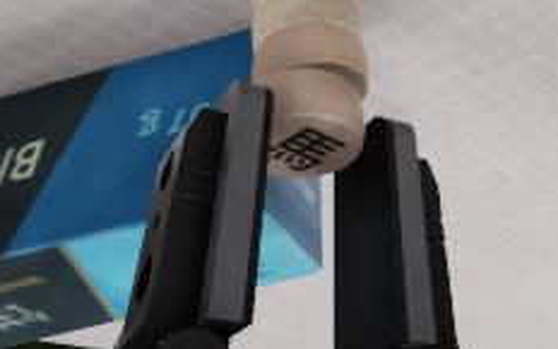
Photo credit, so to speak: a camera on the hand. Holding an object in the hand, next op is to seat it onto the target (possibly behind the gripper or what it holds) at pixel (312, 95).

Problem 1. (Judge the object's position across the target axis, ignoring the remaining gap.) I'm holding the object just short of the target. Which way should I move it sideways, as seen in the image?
Right.

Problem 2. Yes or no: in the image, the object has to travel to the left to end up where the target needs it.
No

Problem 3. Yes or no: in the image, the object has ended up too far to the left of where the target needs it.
Yes

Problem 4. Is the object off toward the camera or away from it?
toward

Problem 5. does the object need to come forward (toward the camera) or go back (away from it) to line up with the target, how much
back, 1.6 mm

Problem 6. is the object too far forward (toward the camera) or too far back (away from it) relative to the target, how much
too far forward, 1.6 mm

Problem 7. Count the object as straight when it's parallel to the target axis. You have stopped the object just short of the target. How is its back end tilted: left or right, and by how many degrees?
Left, 3°

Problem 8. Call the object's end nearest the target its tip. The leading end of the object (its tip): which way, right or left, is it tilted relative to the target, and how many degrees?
Right, 3°
